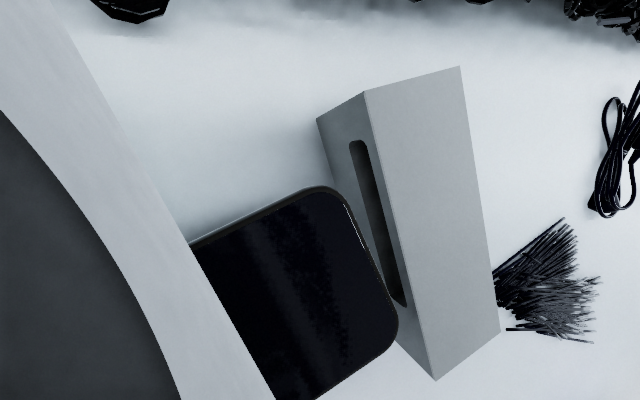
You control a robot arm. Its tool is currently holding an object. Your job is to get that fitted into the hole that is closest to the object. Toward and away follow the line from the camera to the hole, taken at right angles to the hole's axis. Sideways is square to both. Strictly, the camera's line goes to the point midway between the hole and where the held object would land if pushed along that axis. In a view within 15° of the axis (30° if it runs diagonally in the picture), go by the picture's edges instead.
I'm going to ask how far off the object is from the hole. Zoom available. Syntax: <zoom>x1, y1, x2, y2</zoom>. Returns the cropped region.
<zoom>170, 50, 520, 400</zoom>
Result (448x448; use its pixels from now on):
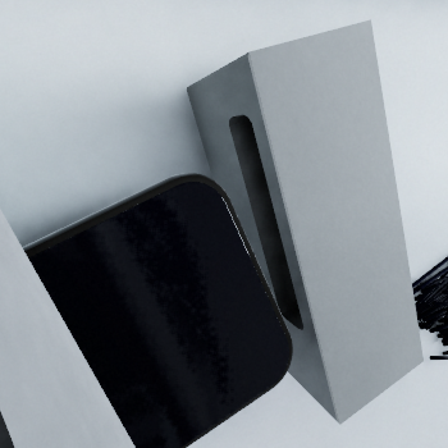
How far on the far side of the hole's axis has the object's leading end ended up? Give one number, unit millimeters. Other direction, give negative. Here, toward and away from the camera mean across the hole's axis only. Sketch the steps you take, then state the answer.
Leading end at (256, 264), hole at (267, 228)
Gap along the axis ≈ 9.3 mm
Pushed straight in, it lands at (280, 251)
Its miss has a component of 0.6 px to the near side
Scale that way ≈ 1.41 px/mm
Offset = 0.6 / 1.41 = 0.4 mm
Answer: -0.4
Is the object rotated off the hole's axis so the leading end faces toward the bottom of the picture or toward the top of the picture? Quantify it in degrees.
Up, 3°
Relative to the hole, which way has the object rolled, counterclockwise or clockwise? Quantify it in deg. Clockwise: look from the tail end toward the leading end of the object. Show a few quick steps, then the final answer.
Across its leading end, its midline runs from (218, 180) to (291, 341)
Matched to the hole, that would run from (223, 180) to (285, 335)
So it's rolled about 7° counterclockwise
Answer: Counterclockwise, 7°
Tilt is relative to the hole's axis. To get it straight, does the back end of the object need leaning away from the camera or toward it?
Toward the camera
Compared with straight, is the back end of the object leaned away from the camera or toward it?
Away from the camera
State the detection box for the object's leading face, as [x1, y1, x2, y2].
[213, 180, 299, 348]
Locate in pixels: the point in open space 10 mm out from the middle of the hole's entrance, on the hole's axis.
(241, 240)
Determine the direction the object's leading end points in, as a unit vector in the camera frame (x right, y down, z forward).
[0.88, -0.44, 0.20]
